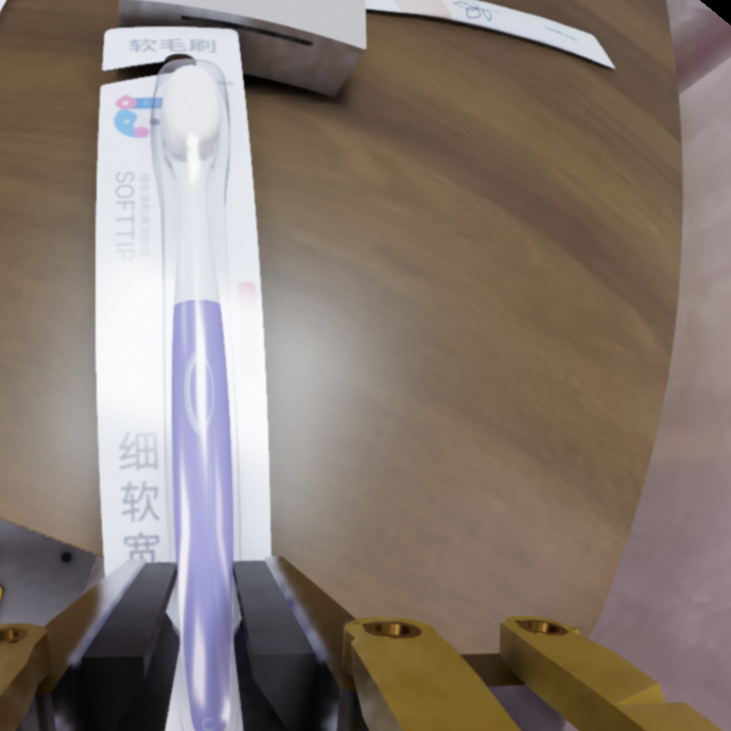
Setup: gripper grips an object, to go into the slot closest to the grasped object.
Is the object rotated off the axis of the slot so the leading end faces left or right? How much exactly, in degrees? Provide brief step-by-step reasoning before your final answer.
Leading end at (171, 27)
50 mm back along its center line: (174, 129)
If it were straight, that would be at (145, 127)
The difference has a component of 28.3 px right
At about 3.6 px/mm, that's 28.3 / 3.6 = 7.9 mm
Its tail end leans asin(7.9 / 50) = 9° that way, so its leading end points left
Answer: 9° left
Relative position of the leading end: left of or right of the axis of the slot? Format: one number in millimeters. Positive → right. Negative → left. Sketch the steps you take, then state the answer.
Leading end at (171, 27), slot at (247, 28)
Gap along the axis ≈ 3.7 mm
Pushed straight in, it lands at (172, 21)
Its miss has a component of 75.0 px left
Scale that way ≈ 3.19 px/mm
Offset = 75.0 / 3.19 = 23.5 mm
Answer: -23.5
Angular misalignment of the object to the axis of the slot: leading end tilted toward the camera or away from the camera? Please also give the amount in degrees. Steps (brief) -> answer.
If it were straight, the object would be seen about 40° from end-on
It's seen about 40° from end-on
Its tail end leans 40 - 40 = 0°
Answer: 0°
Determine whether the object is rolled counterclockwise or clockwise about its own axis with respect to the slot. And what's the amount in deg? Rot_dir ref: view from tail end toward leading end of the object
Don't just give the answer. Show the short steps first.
Across its leading end, its midline runs from (106, 29) to (235, 29)
Matched to the slot, that would run from (106, 26) to (234, 32)
So it's rolled about 4° counterclockwise
Answer: 4° counterclockwise
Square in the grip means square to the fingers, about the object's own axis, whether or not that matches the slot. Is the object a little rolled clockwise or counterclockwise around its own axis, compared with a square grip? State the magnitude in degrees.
6° clockwise
